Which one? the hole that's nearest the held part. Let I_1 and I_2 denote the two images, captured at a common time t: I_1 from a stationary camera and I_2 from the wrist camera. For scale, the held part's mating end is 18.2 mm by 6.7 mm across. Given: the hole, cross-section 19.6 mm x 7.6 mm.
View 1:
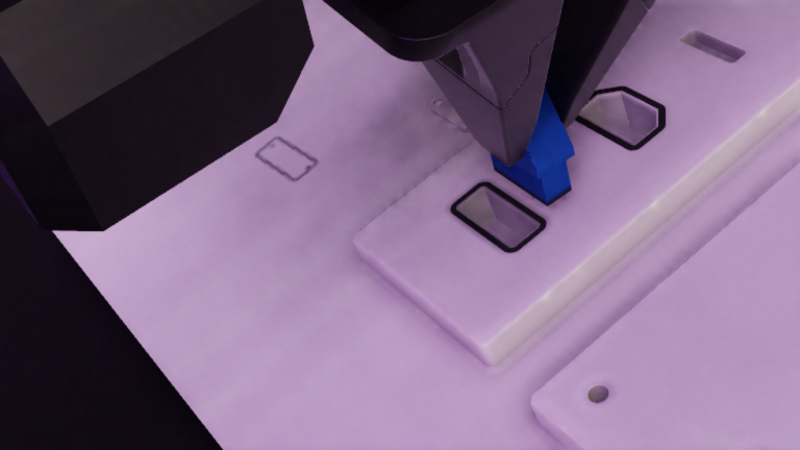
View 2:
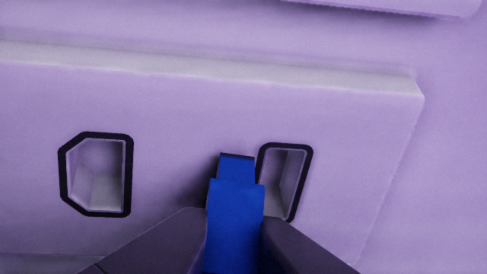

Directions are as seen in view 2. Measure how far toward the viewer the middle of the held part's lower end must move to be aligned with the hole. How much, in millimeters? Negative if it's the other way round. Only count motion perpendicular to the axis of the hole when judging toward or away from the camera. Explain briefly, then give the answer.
View 2: leading end at (230, 189), hole at (277, 186)
View 1: leading end at (532, 179), hole at (497, 216)
Let g be the gap along the axis, d the offset away from view 2's camera, and s the offset to the right in view 2
s ≈ -9.6 mm
In view 2 it looks -1.1 mm out along the axis: 0.7 g + 0.72 d + 0.04 s = -1.1
In view 1 it looks 9.9 mm across the axis (right is positive): -0.63 d - 0.77 s = 9.9
Solving: g = 3.1 mm, d = -4.0 mm
Answer: -4.0
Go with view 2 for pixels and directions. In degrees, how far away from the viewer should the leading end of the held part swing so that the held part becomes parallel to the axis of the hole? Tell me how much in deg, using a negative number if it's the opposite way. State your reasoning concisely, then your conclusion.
Leading end at (230, 189)
20 mm back along its center line: (227, 267)
If it were straight, that would be at (238, 269)
The difference has a component of 3.4 px toward the viewer
At about 3.7 px/mm, that's 3.4 / 3.7 = 0.9 mm
Its tail end leans asin(0.9 / 20) = 3° that way, so its leading end points away from the viewer
Answer: -3
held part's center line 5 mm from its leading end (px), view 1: (528, 162)
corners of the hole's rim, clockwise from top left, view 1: (457, 207), (482, 186), (539, 225), (512, 247)
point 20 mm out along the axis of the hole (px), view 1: (469, 149)
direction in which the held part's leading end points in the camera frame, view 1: [0.25, 0.72, 0.65]
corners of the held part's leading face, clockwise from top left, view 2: (220, 152), (254, 156), (240, 223), (208, 219)
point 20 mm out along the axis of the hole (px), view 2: (292, 261)
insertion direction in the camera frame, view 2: [-0.09, -0.62, 0.78]
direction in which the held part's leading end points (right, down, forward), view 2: [0.01, -0.59, 0.81]
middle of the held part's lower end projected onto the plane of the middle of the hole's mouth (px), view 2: (229, 179)
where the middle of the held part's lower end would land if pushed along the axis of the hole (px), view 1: (535, 189)
